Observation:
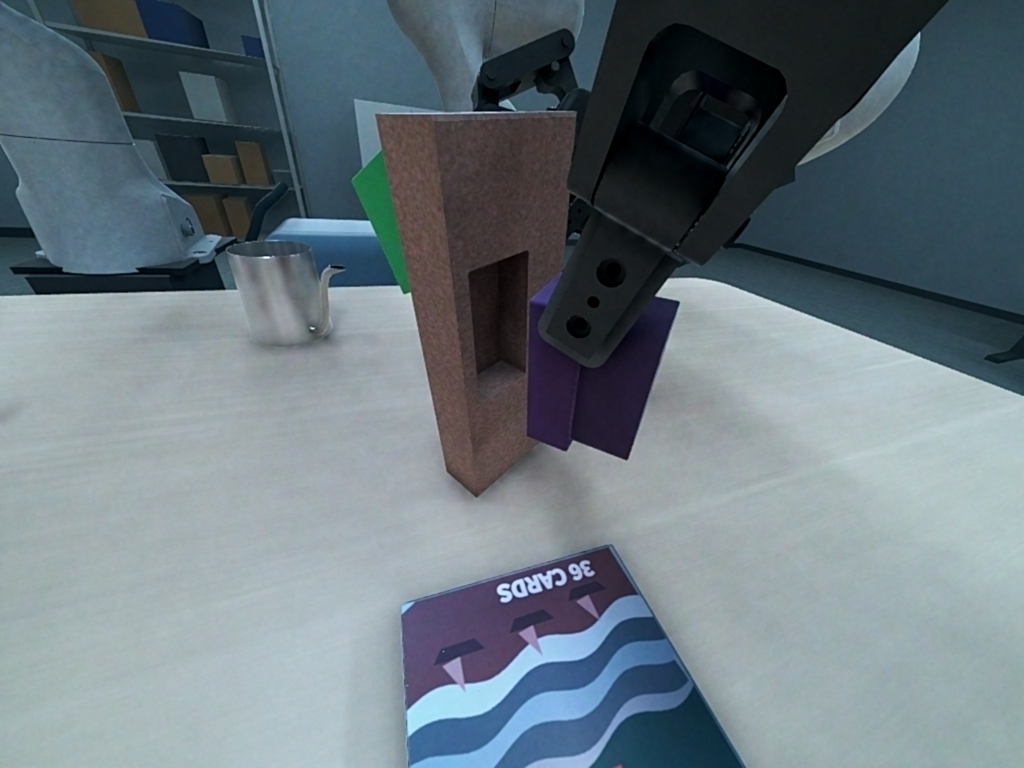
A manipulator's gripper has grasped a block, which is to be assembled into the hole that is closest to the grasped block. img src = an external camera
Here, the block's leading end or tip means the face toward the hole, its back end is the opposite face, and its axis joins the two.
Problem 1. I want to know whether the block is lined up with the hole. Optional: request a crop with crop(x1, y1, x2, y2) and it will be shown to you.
crop(400, 190, 710, 500)
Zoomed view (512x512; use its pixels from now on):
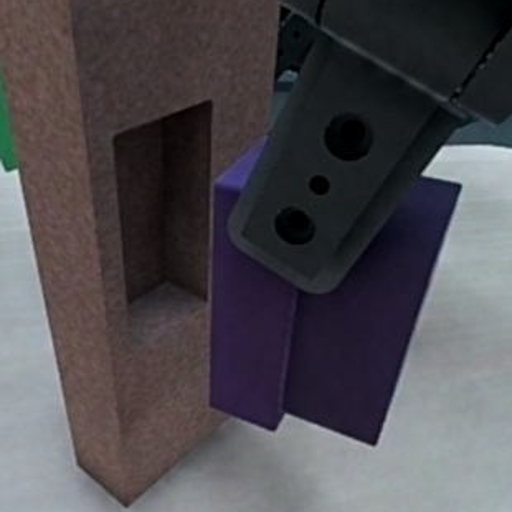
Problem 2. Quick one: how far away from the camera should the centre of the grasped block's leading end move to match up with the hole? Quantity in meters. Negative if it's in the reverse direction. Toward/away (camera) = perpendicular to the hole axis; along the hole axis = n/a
0.0018
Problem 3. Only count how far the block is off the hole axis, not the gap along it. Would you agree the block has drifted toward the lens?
Yes
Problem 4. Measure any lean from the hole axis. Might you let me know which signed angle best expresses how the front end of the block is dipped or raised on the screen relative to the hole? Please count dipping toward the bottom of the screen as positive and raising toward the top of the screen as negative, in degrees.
+8.7°
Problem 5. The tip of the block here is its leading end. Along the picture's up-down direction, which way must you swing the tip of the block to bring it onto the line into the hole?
Upward
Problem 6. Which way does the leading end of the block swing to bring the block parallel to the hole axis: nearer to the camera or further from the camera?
Further
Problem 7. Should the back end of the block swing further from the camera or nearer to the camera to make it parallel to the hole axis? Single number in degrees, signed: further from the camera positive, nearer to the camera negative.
-11.0
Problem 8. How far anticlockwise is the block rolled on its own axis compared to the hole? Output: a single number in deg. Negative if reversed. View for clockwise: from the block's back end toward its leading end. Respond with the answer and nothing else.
1.0
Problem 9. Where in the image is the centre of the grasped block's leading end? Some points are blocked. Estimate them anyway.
(240, 276)
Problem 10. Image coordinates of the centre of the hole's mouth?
(169, 235)
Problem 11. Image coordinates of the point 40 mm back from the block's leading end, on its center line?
(413, 326)
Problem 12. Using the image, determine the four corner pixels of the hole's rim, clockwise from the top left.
(111, 135), (212, 98), (207, 303), (131, 355)
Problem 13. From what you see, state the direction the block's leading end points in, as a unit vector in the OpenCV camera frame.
[-0.88, -0.30, 0.38]
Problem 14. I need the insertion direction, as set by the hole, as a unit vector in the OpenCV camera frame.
[-0.74, -0.42, 0.53]
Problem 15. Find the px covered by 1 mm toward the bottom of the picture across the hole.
3.8
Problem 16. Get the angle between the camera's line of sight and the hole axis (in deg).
52.6°
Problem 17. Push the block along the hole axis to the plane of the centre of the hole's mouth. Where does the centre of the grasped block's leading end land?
(163, 239)
